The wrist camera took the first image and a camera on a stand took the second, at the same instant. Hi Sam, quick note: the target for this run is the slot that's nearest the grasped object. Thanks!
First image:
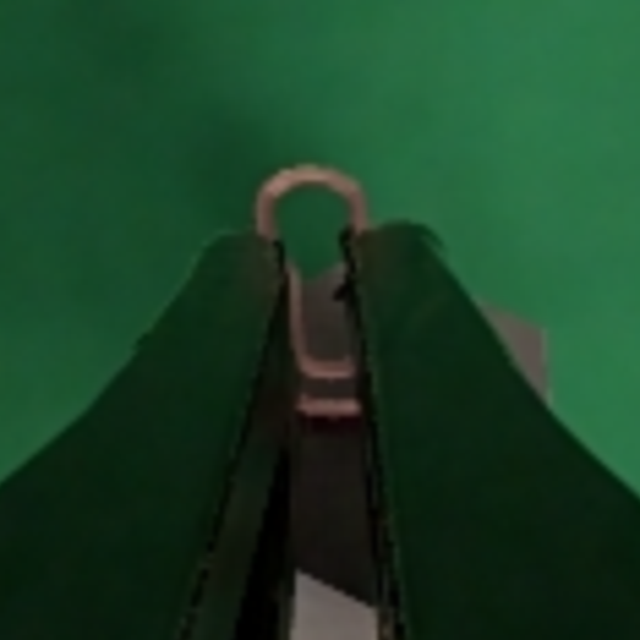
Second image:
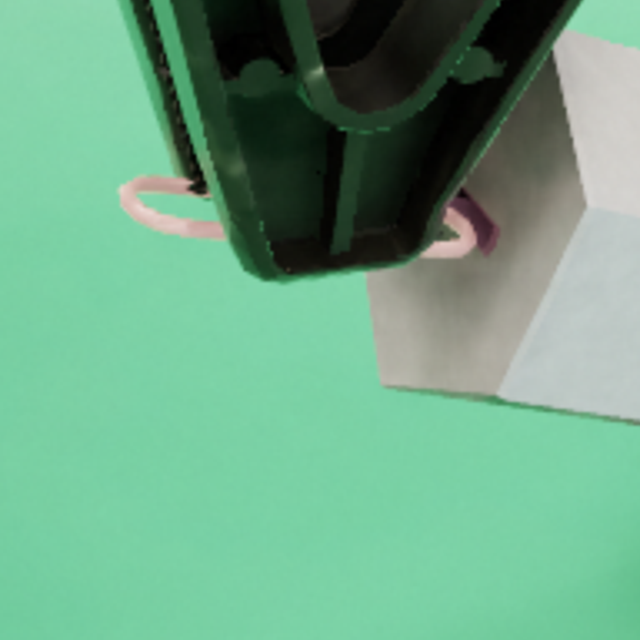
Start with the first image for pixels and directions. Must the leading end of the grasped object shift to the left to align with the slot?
no
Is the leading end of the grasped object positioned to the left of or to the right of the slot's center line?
left
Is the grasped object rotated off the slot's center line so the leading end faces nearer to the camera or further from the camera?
nearer
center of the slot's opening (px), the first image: [369, 420]
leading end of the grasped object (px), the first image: [334, 413]
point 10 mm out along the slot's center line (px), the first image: [367, 355]
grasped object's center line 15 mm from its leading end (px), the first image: [326, 295]
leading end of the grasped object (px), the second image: [471, 229]
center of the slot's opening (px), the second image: [463, 208]
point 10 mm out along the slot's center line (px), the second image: [353, 185]
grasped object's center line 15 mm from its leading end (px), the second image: [294, 212]
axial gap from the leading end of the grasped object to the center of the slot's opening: 0.4 mm
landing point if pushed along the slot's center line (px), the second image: [475, 229]
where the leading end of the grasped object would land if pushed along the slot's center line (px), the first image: [335, 416]
